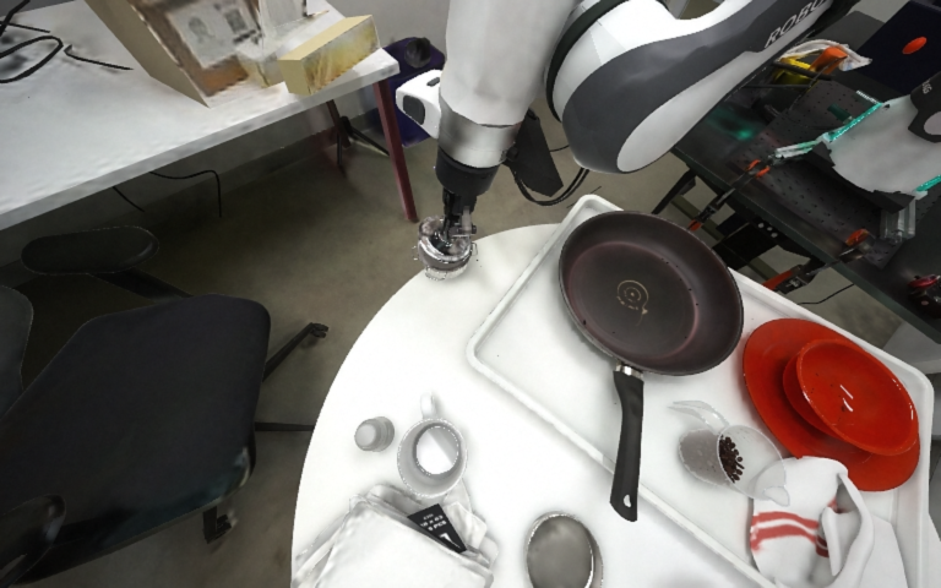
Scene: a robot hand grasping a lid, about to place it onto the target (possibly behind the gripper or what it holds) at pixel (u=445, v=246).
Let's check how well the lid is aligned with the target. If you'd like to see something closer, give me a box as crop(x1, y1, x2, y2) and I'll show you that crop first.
crop(380, 200, 510, 330)
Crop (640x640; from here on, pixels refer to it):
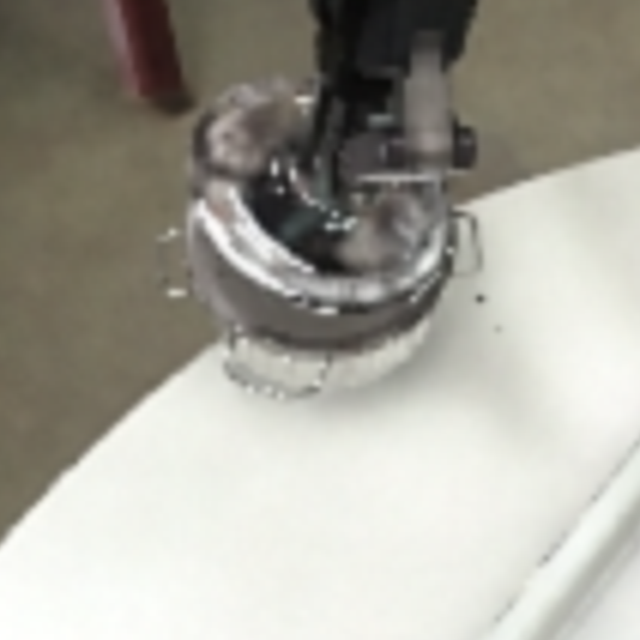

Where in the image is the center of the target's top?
[321, 230]

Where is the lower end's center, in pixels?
[324, 192]

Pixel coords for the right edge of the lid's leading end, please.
[452, 215]

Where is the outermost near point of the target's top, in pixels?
[327, 350]

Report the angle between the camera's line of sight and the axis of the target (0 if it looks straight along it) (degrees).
34 degrees

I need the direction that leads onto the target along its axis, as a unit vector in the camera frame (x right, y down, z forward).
[-0.05, 0.42, 0.91]

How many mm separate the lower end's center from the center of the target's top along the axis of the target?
Can't tell exactly at this size: roughly 11 to 65 mm. A closer look would settle it.

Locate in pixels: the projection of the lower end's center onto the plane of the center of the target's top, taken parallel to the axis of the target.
[326, 239]

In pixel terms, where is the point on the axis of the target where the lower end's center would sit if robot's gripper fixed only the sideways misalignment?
[318, 183]

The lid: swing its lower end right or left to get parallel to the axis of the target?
right

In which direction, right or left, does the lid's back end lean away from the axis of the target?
right

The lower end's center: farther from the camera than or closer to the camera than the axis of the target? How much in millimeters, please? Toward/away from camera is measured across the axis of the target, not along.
Unclear from this view: somewhere between 14.0 mm closer and 2.0 mm closer. A closer look or another angle would help.
